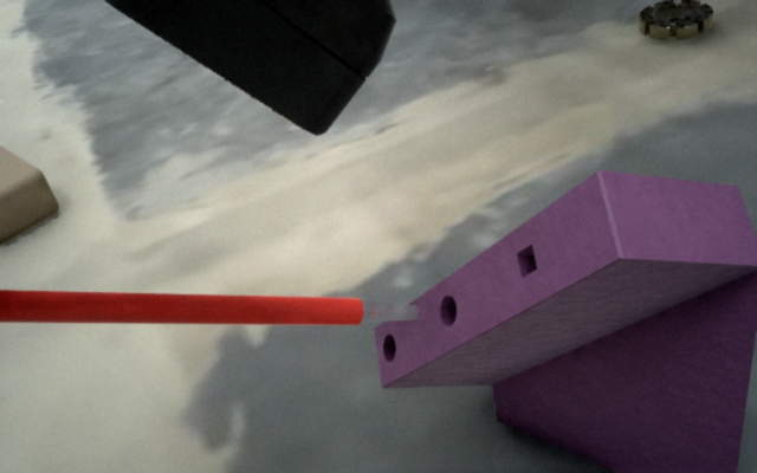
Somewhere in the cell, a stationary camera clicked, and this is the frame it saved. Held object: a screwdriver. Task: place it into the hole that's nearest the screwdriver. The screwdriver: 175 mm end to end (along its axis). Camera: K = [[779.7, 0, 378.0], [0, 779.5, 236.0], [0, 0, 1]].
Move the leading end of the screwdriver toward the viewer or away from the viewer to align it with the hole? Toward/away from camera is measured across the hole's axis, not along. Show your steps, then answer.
Leading end at [415, 312], hole at [448, 310]
Gap along the axis ≈ 7.6 mm
Pushed straight in, it lands at [444, 312]
Its miss has a component of 3.8 px away from the viewer
Scale that way ≈ 2.26 px/mm
Offset = 3.8 / 2.26 = 1.7 mm
Answer: toward
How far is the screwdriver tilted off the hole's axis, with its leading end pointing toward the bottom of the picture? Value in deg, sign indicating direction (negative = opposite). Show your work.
Leading end at [415, 312]
50 mm back along its center line: [192, 308]
If it were straight, that would be at [194, 309]
The difference has a component of 0.8 px toward the top of the picture
At about 5.05 px/mm, that's 0.8 / 5.05 = 0.2 mm
Its rear end leans asin(0.2 / 50) = 0° that way
Answer: 0
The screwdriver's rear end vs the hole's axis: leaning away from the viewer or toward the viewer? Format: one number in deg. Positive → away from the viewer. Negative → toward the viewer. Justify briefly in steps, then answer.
If it were straight, the screwdriver would be seen about 61° from end-on
It's seen about 63° from end-on
Its rear end leans 63 - 61 = 2° away from the viewer, so its leading end points toward the viewer
Answer: 2
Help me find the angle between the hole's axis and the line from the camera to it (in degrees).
59 degrees
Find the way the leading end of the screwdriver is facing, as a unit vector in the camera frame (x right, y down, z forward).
[0.91, 0.05, 0.42]
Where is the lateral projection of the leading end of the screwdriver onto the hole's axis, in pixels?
[419, 310]
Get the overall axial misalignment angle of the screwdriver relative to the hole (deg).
1 degree
